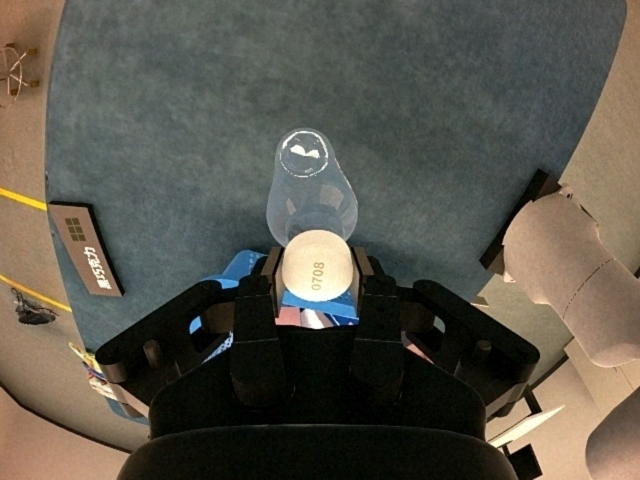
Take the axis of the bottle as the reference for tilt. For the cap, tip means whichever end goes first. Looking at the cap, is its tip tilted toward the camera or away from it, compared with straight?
away
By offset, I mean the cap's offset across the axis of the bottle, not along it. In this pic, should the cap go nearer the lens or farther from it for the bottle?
Nearer
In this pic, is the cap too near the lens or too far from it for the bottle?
Too far
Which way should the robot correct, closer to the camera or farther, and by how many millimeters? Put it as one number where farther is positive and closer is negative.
-4.6 mm
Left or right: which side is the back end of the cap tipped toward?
Left
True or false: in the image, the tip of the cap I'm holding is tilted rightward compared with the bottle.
True
